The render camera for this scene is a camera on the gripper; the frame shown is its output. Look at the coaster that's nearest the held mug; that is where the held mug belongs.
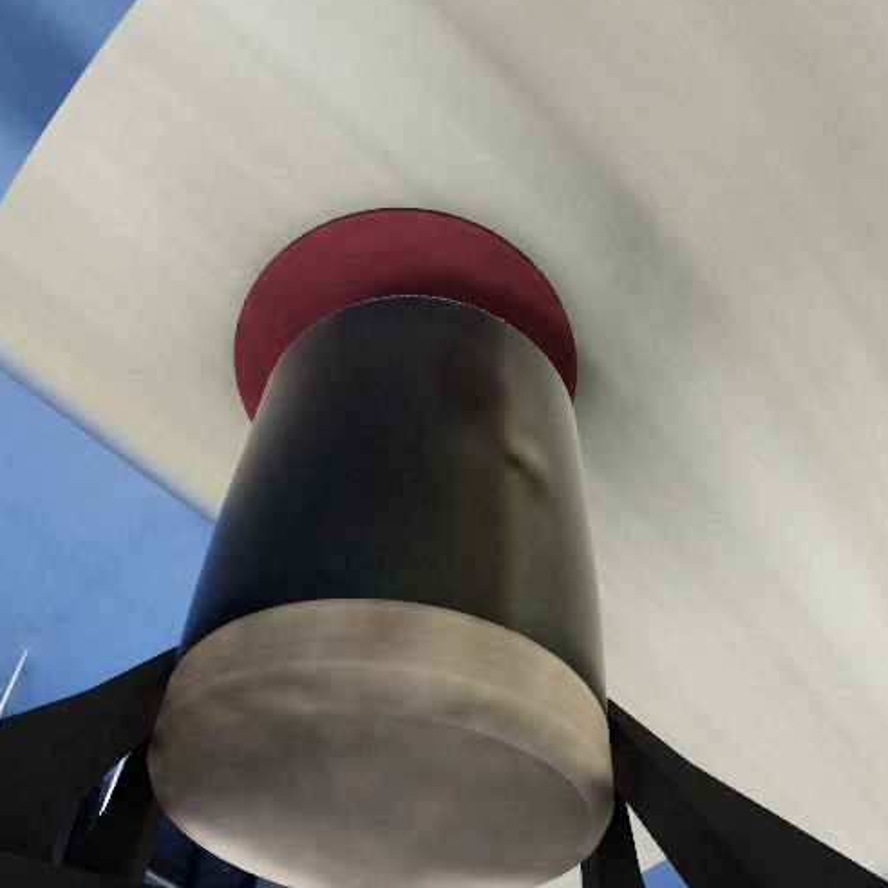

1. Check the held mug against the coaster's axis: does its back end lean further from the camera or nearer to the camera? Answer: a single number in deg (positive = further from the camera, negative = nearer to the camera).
5
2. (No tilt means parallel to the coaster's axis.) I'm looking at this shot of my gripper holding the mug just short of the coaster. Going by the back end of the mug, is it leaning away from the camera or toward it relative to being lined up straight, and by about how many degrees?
Away from the camera, 5°
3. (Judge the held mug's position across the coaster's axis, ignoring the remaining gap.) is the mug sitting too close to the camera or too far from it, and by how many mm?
too far from the camera, 5 mm
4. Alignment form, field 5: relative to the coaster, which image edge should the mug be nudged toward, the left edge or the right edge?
Left edge
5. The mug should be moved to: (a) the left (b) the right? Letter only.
a
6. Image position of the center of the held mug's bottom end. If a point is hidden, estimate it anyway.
(417, 437)
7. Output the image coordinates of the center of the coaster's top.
(404, 376)
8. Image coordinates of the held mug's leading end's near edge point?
(436, 294)
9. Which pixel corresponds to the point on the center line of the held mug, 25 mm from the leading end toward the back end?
(411, 503)
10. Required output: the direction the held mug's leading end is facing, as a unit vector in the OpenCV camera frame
[0.10, -0.72, 0.69]
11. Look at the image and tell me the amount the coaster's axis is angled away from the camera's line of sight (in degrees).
27
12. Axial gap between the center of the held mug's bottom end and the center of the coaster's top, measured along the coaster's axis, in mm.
22 mm
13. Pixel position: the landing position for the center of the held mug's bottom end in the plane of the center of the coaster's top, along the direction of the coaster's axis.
(421, 396)
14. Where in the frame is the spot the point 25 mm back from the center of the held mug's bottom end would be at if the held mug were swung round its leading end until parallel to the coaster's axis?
(411, 495)
